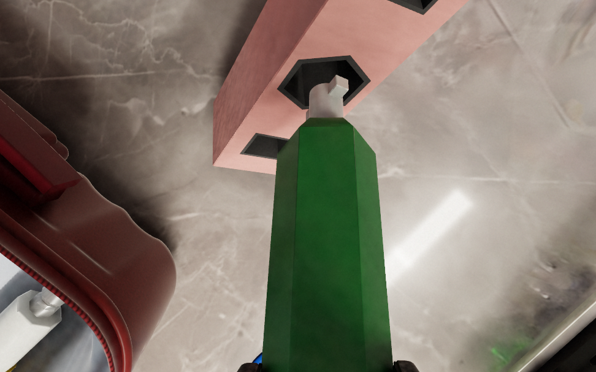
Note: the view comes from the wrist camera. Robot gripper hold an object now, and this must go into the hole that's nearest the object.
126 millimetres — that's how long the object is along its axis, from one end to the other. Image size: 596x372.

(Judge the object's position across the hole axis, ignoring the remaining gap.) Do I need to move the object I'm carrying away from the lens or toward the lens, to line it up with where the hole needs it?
I need to move it away from the lens.
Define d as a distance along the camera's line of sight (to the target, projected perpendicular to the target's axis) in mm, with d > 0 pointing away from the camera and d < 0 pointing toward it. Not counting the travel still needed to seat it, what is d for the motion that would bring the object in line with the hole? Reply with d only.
10.6
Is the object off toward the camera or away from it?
toward
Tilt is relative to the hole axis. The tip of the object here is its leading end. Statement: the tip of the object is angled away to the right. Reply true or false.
true
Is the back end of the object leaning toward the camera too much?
Yes
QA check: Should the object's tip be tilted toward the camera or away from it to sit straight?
The tip should be tilted 9.3° toward the camera.
